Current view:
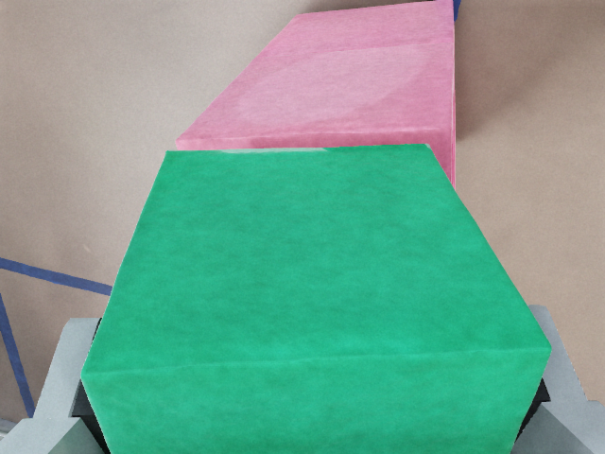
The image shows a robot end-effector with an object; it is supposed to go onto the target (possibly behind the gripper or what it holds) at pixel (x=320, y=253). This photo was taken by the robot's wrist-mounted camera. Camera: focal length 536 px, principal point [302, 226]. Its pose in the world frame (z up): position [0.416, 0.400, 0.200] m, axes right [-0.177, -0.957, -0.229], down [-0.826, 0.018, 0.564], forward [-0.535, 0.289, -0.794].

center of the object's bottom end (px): [299, 262]
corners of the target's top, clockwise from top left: [171, 138], [452, 128], [450, 353], [231, 337]
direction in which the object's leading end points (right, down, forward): [-0.01, -0.56, 0.83]
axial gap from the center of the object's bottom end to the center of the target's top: 13.7 mm
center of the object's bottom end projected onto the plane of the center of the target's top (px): [314, 224]
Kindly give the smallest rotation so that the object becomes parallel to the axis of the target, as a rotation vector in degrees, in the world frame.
[-14, 1, 0]
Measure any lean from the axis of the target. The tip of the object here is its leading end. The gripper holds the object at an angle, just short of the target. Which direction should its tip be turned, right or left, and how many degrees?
Right, 13 degrees
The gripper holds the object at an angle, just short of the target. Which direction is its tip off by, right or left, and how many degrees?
Left, 13 degrees
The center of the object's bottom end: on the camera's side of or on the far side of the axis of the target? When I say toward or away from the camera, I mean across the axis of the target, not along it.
camera's side
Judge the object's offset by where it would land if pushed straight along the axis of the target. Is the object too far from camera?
No
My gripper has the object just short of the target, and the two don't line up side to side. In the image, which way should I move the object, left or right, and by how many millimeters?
Right, 3.4 mm
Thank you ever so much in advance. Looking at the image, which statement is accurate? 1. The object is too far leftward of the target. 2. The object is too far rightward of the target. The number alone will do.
1
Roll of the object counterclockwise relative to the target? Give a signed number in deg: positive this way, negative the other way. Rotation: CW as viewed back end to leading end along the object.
-7
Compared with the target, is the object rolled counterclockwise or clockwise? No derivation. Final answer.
clockwise
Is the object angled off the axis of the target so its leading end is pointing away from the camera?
yes
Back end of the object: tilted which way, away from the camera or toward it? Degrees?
Toward the camera, 5°
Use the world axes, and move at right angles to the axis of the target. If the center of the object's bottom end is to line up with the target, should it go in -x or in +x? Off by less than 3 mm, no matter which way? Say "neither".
-x
